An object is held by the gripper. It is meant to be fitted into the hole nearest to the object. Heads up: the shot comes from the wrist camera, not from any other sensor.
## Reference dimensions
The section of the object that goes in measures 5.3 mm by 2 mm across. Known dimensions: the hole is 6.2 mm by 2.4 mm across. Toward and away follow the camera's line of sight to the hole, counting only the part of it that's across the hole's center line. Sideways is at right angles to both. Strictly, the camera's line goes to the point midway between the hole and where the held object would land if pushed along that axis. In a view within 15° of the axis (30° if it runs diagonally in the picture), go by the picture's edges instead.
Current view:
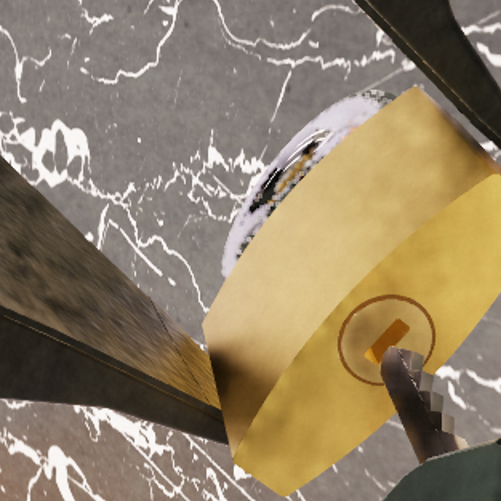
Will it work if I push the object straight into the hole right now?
No. Tilt the object's rear end 11 degrees toward the viewer, pivoting on its leading end. Twist it 11 degrees clockwise, as seen from its rear end. Move the object 4.3 mm away from the viewer. Then push it straight in.
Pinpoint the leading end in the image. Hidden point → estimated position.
[391, 353]
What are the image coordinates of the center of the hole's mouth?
[387, 341]
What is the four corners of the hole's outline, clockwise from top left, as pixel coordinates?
[397, 316], [411, 327], [377, 366], [362, 355]
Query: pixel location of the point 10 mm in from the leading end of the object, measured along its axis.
[417, 409]
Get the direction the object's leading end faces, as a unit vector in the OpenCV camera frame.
[-0.22, -0.51, 0.84]
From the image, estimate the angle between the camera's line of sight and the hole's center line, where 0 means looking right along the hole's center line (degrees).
28 degrees
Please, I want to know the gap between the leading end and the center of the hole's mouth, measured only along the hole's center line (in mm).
10.8 mm
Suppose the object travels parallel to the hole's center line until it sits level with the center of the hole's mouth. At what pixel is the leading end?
[370, 314]
